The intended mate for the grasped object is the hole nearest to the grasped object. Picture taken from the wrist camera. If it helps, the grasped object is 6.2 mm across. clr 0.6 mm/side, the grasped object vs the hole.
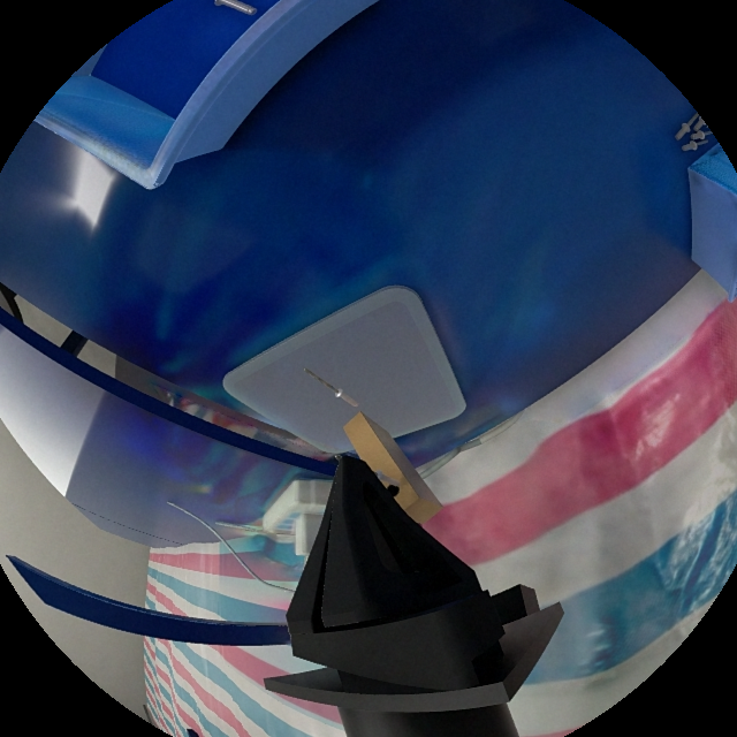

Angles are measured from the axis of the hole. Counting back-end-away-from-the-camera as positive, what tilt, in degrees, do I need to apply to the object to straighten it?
-12 degrees
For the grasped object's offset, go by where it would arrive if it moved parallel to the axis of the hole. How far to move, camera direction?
3.3 mm away from the camera.
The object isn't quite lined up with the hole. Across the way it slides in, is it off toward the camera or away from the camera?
toward
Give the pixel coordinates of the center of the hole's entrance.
(392, 490)
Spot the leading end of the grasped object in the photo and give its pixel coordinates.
(399, 484)
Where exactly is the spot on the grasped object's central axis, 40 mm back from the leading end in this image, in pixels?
(345, 460)
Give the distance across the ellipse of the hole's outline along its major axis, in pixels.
13 px
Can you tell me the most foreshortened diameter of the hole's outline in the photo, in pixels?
11 px
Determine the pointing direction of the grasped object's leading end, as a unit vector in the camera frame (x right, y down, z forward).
[0.69, 0.52, 0.50]
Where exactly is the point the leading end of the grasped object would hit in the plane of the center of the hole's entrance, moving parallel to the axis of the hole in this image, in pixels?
(400, 485)
